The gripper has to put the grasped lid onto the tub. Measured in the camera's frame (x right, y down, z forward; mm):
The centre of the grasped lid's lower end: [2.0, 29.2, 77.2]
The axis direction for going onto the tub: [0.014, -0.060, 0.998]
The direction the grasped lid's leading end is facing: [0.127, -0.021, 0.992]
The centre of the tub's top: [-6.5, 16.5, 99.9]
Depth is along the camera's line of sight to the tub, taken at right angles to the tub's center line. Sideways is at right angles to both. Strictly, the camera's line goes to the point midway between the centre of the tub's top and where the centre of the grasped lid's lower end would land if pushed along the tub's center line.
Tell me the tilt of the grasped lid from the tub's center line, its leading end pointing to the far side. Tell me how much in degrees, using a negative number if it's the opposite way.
1
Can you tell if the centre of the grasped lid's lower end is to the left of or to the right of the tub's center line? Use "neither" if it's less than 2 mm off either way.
right
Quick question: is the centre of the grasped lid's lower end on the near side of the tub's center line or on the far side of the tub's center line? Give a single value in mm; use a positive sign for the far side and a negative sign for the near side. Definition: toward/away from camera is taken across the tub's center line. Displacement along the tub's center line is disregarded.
10.1
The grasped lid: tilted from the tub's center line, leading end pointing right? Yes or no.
yes
